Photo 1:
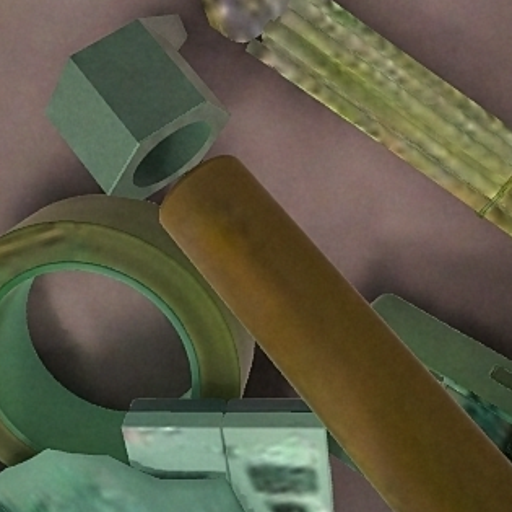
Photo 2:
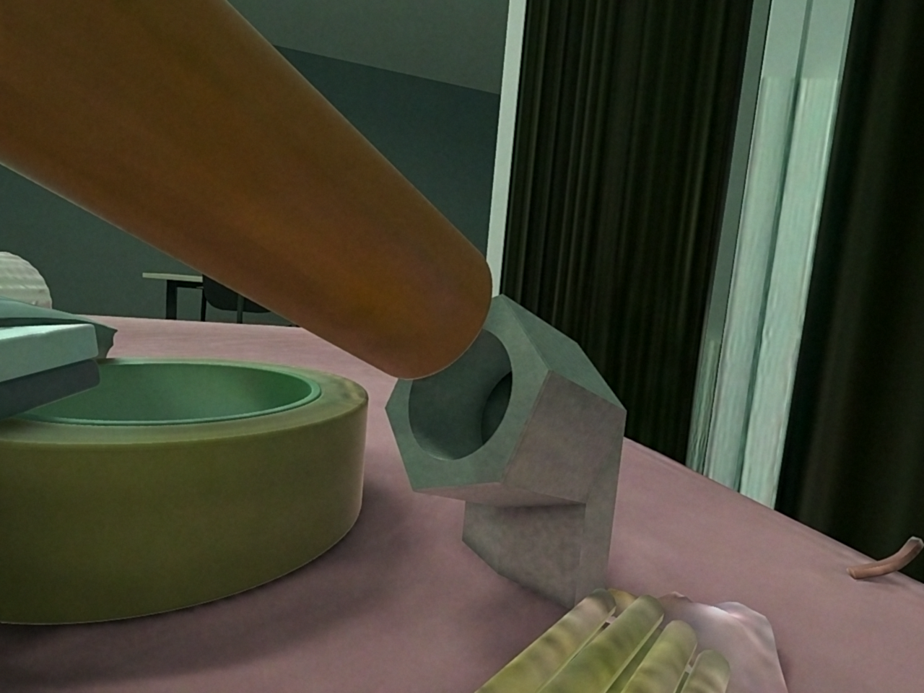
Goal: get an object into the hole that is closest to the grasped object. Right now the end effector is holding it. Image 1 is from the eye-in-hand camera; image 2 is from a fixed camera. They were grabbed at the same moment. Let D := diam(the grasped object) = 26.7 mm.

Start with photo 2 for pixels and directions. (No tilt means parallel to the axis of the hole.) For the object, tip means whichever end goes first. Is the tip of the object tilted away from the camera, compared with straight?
Yes
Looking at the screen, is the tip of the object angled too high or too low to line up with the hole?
Too low
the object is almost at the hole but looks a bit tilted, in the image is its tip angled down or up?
its tip is angled down.
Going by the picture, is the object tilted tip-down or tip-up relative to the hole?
tip-down
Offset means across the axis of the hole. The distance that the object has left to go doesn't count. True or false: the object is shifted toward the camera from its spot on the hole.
True
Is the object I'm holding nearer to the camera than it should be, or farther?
It's nearer than it should be.
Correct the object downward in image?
Yes
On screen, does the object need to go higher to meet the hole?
No
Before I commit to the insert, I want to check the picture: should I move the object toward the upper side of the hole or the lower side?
Move it toward the lower side in the picture.
